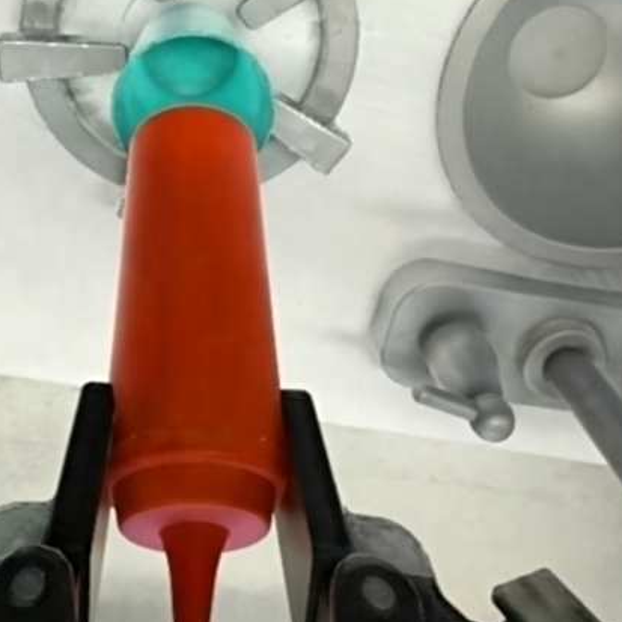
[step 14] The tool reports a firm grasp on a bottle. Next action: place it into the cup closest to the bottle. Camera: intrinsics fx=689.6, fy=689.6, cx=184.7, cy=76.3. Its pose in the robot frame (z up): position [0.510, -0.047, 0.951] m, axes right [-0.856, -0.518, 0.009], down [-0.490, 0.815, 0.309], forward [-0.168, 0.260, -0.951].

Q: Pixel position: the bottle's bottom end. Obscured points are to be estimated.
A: (192, 150)
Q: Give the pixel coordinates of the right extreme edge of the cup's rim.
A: (271, 107)
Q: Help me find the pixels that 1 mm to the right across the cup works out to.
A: 3.5
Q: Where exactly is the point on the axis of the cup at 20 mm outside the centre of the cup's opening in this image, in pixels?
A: (194, 139)
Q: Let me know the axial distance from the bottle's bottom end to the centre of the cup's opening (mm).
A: 12.5
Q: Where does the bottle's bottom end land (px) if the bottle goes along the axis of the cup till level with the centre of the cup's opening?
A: (192, 133)
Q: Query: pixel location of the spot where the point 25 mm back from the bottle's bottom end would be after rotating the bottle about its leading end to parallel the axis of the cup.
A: (195, 193)
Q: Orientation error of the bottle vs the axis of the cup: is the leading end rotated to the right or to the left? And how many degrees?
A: 2° right
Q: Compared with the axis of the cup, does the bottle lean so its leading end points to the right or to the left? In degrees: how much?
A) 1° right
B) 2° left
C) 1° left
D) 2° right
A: D
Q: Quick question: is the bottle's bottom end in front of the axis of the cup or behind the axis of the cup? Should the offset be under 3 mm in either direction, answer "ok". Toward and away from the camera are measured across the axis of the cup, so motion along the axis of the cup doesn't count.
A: Behind
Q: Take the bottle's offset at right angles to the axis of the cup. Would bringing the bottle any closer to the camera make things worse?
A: No
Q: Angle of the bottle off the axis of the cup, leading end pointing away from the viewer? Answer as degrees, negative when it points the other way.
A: -22
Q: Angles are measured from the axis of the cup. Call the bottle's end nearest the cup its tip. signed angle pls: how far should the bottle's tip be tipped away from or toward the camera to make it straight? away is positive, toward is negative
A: +22°
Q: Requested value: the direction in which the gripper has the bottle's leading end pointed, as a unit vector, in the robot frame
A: [0.18, -0.33, -0.93]
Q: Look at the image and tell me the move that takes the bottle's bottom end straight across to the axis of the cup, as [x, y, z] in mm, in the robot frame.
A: [3.3, -5.8, 0.0]
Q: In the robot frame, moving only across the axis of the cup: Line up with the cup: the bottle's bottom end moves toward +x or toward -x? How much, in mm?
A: 3.3 mm +x
